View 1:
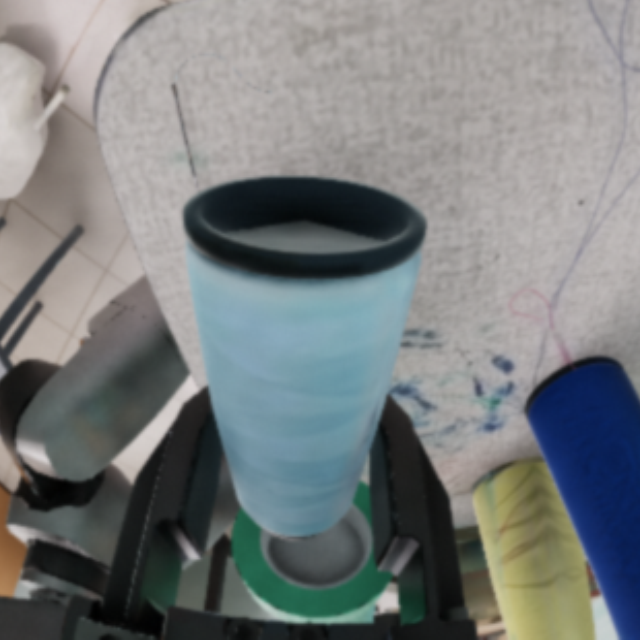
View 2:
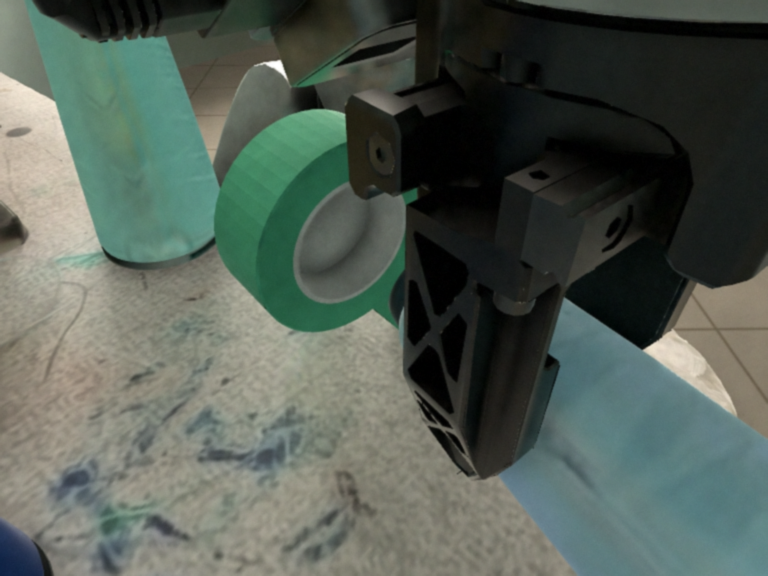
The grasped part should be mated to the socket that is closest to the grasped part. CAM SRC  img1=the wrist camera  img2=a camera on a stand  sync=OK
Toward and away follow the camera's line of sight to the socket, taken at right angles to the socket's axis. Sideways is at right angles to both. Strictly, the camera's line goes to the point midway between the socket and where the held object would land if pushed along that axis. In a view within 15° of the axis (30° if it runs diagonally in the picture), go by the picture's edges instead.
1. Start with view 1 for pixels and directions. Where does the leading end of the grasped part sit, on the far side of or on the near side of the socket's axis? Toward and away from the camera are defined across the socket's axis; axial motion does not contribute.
far side
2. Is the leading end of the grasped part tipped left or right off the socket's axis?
left
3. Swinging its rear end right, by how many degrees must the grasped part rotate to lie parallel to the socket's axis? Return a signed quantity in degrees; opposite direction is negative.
-2
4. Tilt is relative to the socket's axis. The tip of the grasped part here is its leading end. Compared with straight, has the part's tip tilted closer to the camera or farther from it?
Closer to the camera.
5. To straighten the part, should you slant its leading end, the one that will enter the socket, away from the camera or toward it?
away
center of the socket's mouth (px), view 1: (316, 538)
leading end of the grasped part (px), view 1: (294, 507)
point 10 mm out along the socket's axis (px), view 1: (316, 529)
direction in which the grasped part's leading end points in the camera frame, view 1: [-0.08, 0.92, 0.39]
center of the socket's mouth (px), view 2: (353, 243)
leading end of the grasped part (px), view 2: (424, 278)
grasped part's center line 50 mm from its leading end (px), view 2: (558, 405)
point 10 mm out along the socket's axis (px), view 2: (374, 258)
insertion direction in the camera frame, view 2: [-0.64, -0.50, 0.58]
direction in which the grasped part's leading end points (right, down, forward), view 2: [-0.61, -0.62, 0.49]
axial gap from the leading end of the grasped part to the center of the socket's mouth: 2.38 cm
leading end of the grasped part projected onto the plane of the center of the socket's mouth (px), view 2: (373, 241)
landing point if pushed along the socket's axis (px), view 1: (296, 530)
